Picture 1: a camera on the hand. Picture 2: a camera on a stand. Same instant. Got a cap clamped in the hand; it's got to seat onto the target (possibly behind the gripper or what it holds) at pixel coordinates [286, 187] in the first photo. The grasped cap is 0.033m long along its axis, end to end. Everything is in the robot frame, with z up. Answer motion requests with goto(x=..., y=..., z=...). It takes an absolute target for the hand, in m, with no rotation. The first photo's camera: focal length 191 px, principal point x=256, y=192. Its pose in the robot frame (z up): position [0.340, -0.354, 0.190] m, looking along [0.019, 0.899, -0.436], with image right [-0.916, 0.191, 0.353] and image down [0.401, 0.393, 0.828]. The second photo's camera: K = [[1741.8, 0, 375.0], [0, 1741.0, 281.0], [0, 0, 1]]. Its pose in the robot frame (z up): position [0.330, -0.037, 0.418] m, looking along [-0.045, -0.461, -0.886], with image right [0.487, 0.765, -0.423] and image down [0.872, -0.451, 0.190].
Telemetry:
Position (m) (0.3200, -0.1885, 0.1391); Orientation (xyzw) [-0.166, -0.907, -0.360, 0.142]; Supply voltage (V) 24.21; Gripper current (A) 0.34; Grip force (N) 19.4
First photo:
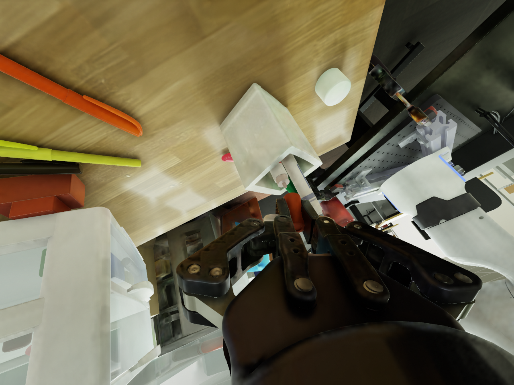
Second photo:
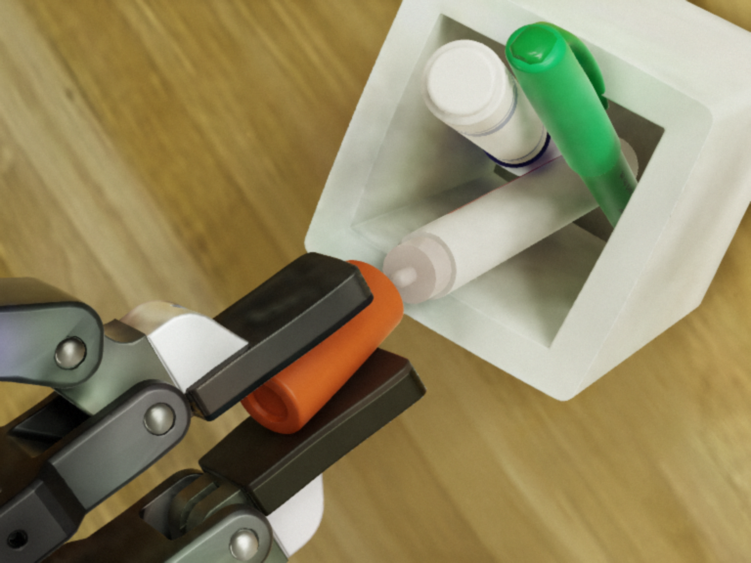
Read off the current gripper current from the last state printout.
0.34 A
